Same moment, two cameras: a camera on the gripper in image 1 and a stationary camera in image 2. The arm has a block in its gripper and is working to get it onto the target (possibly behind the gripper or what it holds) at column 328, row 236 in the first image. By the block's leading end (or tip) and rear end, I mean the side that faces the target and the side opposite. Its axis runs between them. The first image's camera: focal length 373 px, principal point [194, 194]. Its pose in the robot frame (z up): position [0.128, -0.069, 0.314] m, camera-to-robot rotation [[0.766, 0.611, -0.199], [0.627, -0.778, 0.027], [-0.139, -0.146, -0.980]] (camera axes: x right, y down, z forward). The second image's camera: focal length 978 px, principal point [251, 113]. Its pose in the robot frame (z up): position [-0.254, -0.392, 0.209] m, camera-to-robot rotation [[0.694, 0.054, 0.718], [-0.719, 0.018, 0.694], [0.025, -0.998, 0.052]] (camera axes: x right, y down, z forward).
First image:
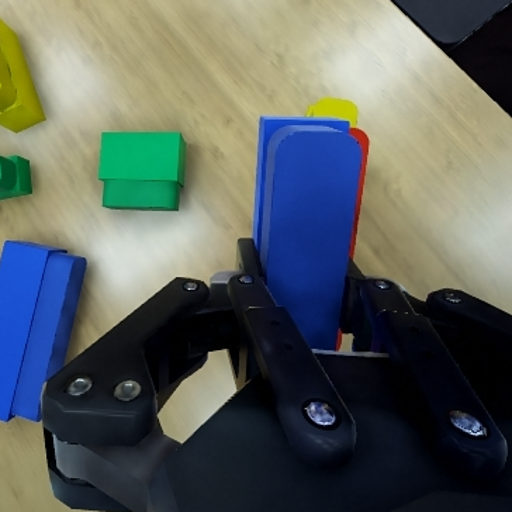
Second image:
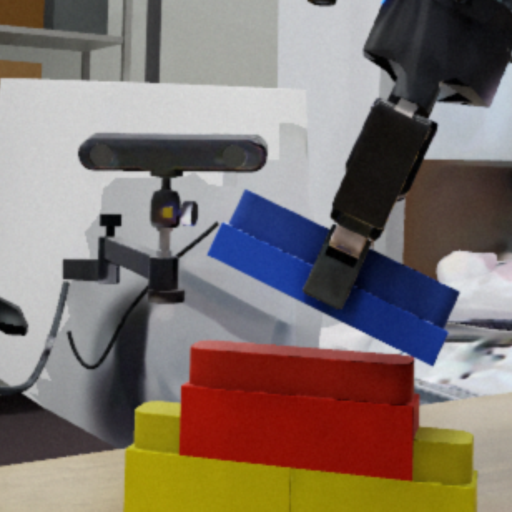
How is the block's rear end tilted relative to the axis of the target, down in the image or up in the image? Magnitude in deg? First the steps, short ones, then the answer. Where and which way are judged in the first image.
Leading end at [285, 256]
30 mm back along its center line: [298, 289]
If it were straight, that would be at [292, 257]
The difference has a component of 32.1 px down in the image
At about 2.65 px/mm, that's 32.1 / 2.65 = 12.1 mm
Its rear end leans asin(12.1 / 30) = 24° that way, so its leading end points up in the image
Answer: down, 24°
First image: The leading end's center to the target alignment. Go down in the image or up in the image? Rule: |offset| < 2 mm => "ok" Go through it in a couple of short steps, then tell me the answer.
Leading end at [285, 256], target at [328, 236]
Gap along the axis ≈ 27.7 mm
Pushed straight on, it lands at [280, 255]
Its miss has a component of 18.5 px down in the image
Scale that way ≈ 1.89 px/mm
Offset = 18.5 / 1.89 = 9.8 mm
Answer: up
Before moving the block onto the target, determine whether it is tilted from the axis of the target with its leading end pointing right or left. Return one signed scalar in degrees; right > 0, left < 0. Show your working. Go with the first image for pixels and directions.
Leading end at [285, 256]
30 mm back along its center line: [298, 289]
If it were straight, that would be at [292, 257]
The difference has a component of 4.6 px right
At about 2.66 px/mm, that's 4.6 / 2.66 = 1.7 mm
Its rear end leans asin(1.7 / 30) = 3° that way, so its leading end points left
Answer: -3
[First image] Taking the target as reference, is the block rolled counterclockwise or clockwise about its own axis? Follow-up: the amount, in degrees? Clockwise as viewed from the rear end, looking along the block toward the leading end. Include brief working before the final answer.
Across its leading end, its midline runs from [251, 254] to [319, 257]
Matched to the target, that would run from [251, 250] to [318, 261]
So it's rolled about 8° counterclockwise
Answer: counterclockwise, 8°
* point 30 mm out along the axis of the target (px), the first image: [342, 234]
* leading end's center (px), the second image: [318, 307]
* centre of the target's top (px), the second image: [300, 351]
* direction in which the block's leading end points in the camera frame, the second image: [-0.43, 0.90, -0.07]
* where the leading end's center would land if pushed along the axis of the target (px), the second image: [317, 361]
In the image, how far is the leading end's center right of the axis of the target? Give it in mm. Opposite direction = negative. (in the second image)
9.3
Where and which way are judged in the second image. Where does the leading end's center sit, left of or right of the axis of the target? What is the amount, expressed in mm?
right, 9.3 mm
